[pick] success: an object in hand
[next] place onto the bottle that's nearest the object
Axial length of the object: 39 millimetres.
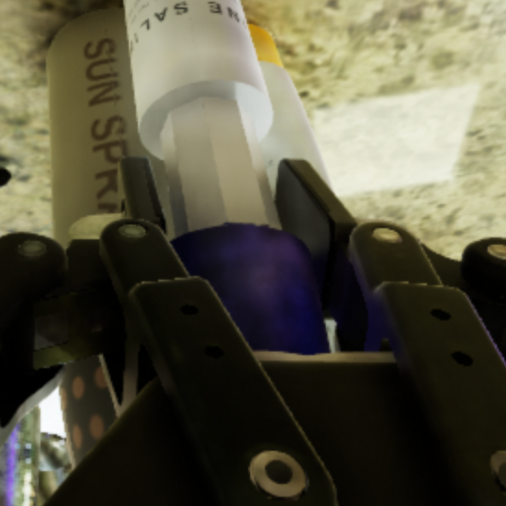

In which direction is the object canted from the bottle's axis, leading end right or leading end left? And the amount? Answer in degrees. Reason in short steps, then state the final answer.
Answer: Leading end at (228, 264)
10 mm back along its center line: (234, 307)
If it were straight, that would be at (237, 306)
The difference has a component of 2.7 px left
At about 4.77 px/mm, that's 2.7 / 4.77 = 0.6 mm
Its rear end leans asin(0.6 / 10) = 3° that way, so its leading end points right
Answer: right, 3 degrees
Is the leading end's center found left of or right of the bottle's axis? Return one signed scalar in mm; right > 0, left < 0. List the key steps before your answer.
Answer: Leading end at (228, 264), bottle at (230, 249)
Gap along the axis ≈ 3.2 mm
Pushed straight on, it lands at (226, 251)
Its miss has a component of 5.0 px left
Scale that way ≈ 4.5 px/mm
Offset = 5.0 / 4.5 = 1.1 mm
Answer: -1.1
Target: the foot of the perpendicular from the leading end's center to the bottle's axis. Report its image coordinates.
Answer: (233, 262)
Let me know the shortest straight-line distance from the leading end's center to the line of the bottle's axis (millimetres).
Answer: 1.2 mm
